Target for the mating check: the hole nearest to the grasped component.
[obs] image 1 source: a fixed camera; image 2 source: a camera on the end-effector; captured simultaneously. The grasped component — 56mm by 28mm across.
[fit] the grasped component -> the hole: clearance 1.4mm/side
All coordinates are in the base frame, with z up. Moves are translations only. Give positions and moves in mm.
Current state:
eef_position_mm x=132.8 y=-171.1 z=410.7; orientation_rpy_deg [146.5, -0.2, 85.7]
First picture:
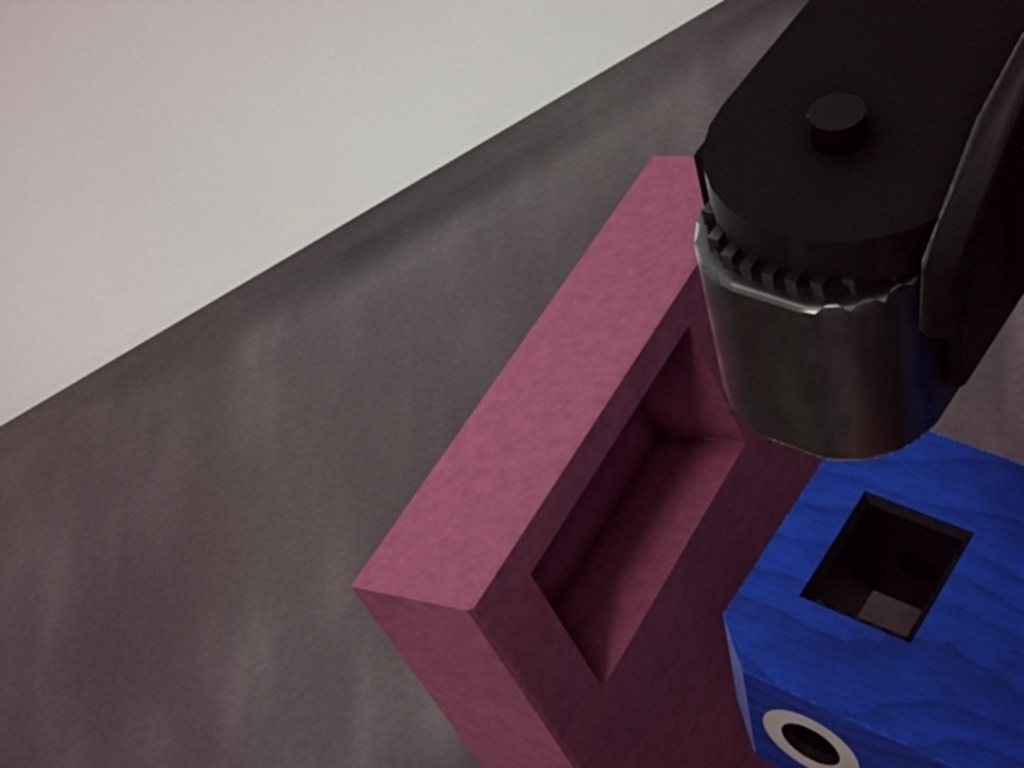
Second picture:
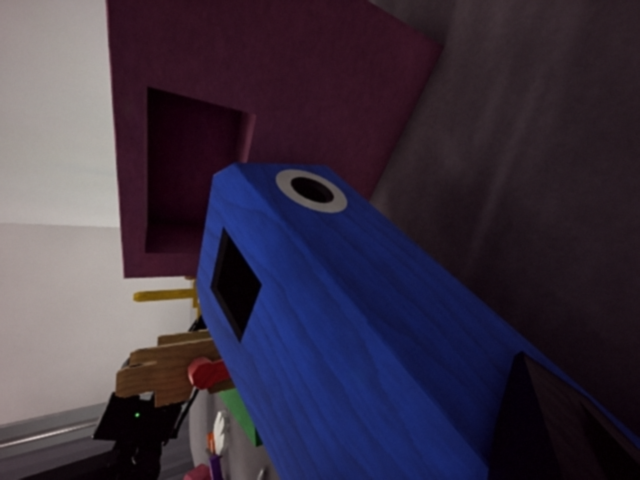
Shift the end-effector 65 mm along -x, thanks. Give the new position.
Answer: x=67.8 y=-171.1 z=410.7
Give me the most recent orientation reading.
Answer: [146.5, -0.2, 85.7]
